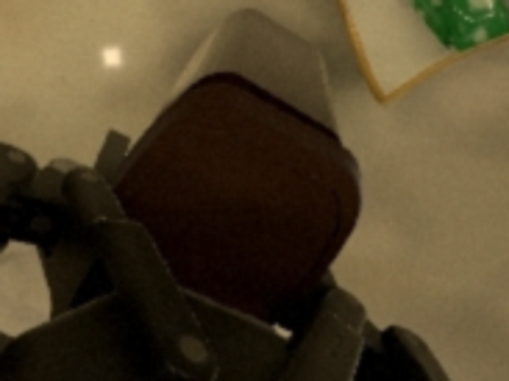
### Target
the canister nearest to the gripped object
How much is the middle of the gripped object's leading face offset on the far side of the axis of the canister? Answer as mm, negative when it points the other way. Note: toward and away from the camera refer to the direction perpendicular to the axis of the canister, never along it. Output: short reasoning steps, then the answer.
Leading end at (201, 241), canister at (208, 209)
Gap along the axis ≈ 18.2 mm
Pushed straight on, it lands at (208, 210)
Its miss has a component of 1.2 px farther from the camera
Scale that way ≈ 2.34 px/mm
Offset = 1.2 / 2.34 = 0.5 mm
Answer: +0.5
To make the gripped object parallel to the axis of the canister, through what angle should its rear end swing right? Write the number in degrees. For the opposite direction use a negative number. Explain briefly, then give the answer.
Leading end at (201, 241)
10 mm back along its center line: (199, 261)
If it were straight, that would be at (196, 260)
The difference has a component of 3.6 px right
At about 3.26 px/mm, that's 3.6 / 3.26 = 1.1 mm
Its rear end leans asin(1.1 / 10) = 6° that way, so its leading end points left
Answer: -6
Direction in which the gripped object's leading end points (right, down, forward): [0.12, -0.59, 0.80]
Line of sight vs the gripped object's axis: 38°
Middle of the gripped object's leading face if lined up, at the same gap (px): (200, 239)
